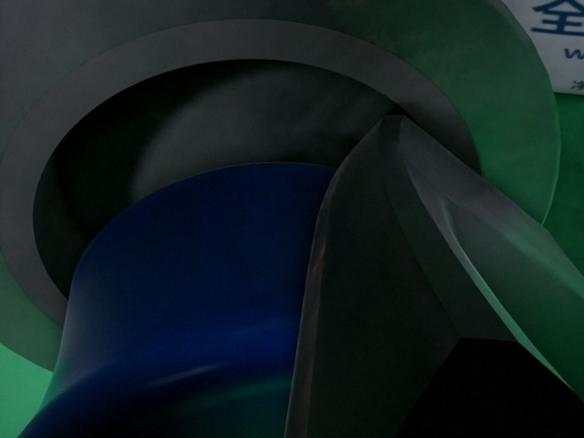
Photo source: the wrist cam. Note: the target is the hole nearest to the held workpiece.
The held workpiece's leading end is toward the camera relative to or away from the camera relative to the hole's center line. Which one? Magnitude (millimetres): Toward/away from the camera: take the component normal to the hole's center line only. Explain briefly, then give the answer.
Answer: Leading end at (262, 302), hole at (251, 245)
Gap along the axis ≈ 1.4 mm
Pushed straight in, it lands at (261, 293)
Its miss has a component of 48.5 px away from the camera
Scale that way ≈ 5.79 px/mm
Offset = 48.5 / 5.79 = 8.4 mm
So: Away, 8.4 mm
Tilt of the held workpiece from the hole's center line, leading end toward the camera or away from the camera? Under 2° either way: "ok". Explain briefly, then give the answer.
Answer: If it were straight, the held workpiece would be seen about 51° from end-on
It's seen about 52° from end-on
Its tail end leans 52 - 51 = 1° away from the camera, so its leading end points toward the camera
So: ok
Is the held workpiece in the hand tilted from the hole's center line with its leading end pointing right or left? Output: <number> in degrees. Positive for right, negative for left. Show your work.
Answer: Leading end at (262, 302)
10 mm back along its center line: (272, 375)
If it were straight, that would be at (268, 375)
The difference has a component of 3.9 px right
At about 9.39 px/mm, that's 3.9 / 9.39 = 0.4 mm
Its tail end leans asin(0.4 / 10) = 2° that way, so its leading end points left
So: -2
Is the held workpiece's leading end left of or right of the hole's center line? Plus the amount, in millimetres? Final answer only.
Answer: Right, 0.7 mm
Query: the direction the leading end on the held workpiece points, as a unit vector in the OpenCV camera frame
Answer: [-0.16, -0.67, 0.72]
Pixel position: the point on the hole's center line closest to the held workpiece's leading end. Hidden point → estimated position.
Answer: (252, 254)
